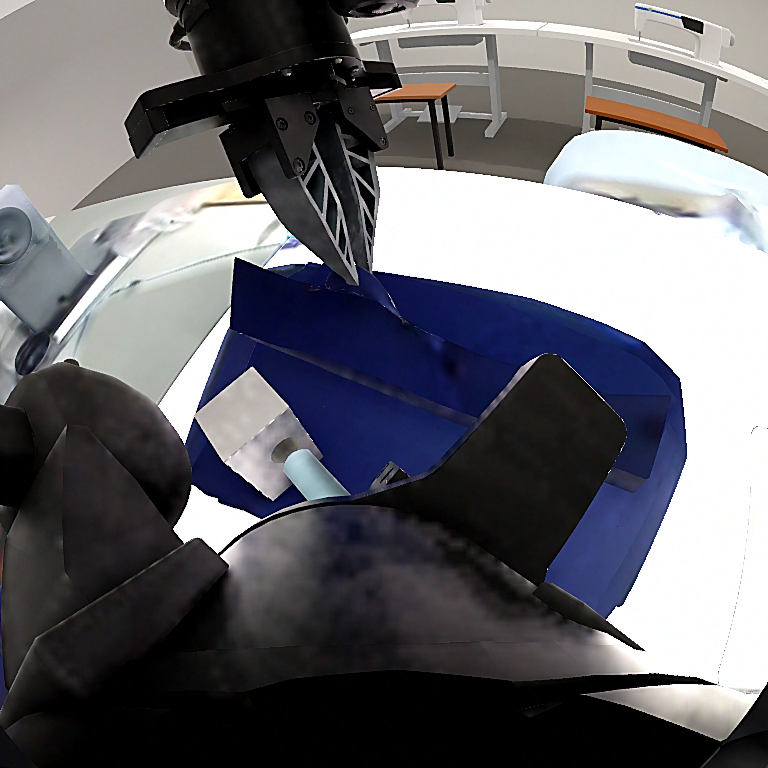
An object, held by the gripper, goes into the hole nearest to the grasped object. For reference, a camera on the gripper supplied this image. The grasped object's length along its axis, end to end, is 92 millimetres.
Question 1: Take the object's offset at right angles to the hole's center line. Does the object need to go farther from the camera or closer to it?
Farther from the camera, by 2.2 mm.

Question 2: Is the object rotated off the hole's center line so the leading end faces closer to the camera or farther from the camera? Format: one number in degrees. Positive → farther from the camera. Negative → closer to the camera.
1.8

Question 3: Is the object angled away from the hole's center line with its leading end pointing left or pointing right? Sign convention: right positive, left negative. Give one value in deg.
0.9

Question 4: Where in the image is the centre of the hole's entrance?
(285, 450)

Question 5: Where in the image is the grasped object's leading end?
(294, 458)

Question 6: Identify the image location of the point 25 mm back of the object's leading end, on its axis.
(322, 490)

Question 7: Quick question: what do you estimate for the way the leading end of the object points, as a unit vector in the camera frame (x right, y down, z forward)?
[-0.66, -0.53, 0.53]

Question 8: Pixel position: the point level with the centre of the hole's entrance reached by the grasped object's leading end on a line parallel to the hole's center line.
(285, 447)

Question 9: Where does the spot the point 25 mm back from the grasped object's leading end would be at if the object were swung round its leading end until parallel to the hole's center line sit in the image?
(323, 490)
